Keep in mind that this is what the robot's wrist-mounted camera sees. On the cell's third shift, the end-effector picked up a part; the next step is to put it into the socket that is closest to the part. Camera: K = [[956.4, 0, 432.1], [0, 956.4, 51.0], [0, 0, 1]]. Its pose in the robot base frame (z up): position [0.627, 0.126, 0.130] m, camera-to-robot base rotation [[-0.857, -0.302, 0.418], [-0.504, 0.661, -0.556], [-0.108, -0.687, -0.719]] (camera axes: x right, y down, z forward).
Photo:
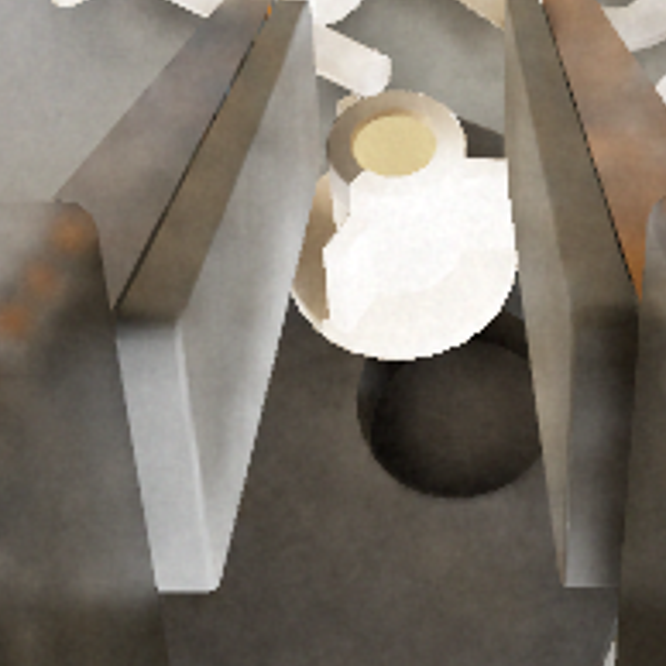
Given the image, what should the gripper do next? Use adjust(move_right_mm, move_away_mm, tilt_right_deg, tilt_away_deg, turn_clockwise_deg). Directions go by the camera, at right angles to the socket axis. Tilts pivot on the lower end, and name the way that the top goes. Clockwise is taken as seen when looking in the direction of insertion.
adjust(2.6, -4.1, -6, 1, 0)

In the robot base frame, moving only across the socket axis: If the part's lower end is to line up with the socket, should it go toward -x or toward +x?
-x

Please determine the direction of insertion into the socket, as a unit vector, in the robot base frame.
[0.00, 0.00, -1.00]

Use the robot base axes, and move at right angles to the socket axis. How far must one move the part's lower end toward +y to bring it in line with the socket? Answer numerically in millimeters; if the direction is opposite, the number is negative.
1.2
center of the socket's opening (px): x=457, y=392
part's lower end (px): x=401, y=252
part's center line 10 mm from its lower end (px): x=398, y=196
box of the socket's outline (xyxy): [356, 300, 559, 498]
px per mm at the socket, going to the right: 8.3
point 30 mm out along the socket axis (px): x=429, y=260
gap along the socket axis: 26.4 mm
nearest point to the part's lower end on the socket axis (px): x=433, y=279
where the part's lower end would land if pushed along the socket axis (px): x=429, y=366
